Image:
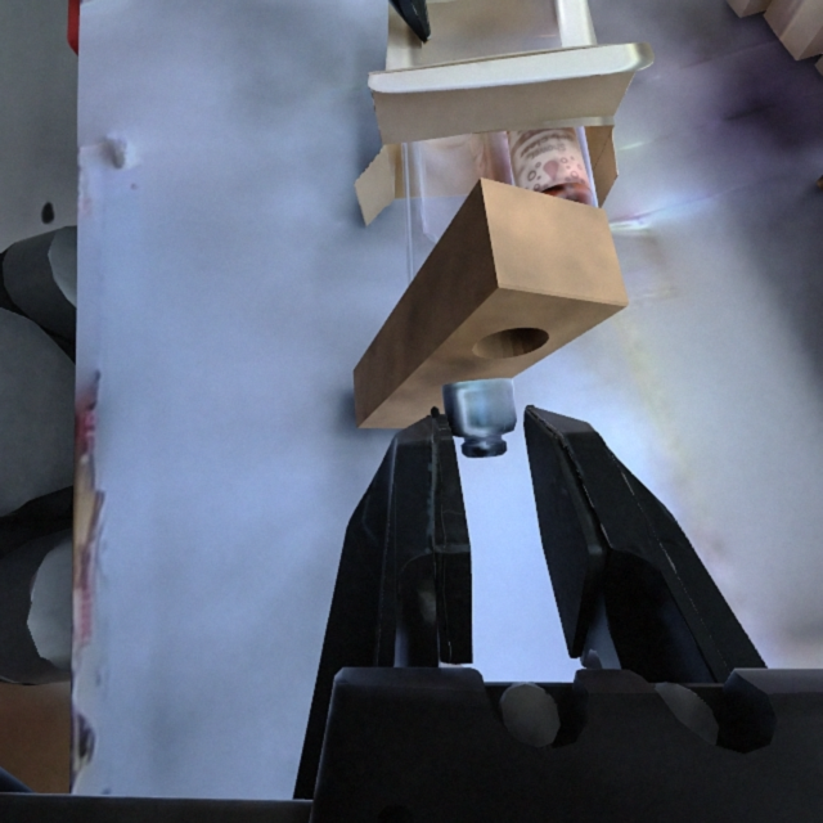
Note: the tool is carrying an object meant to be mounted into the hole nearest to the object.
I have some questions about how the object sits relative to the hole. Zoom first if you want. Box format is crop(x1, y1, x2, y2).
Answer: crop(380, 260, 620, 500)
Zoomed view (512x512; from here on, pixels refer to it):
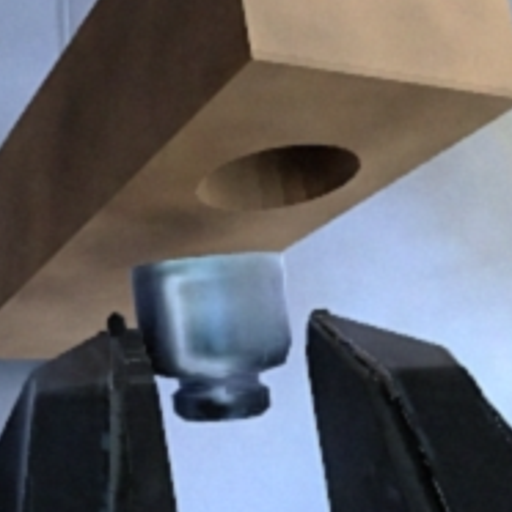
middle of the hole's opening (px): [277, 180]
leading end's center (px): [205, 260]
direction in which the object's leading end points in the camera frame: [-0.10, -0.99, 0.02]
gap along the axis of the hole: 7.0 mm
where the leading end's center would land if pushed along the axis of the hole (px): [197, 205]
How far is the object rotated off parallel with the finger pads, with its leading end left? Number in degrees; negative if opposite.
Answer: 4.0
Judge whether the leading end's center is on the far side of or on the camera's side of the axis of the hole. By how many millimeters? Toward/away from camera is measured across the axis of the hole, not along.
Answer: 3.3 mm to the far side
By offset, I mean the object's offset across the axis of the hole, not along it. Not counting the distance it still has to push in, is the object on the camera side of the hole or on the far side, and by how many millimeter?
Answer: On the far side, 3.3 mm.
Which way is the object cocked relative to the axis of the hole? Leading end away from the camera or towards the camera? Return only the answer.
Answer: towards
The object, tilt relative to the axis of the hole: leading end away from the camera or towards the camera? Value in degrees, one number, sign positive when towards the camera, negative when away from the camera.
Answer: 14.4
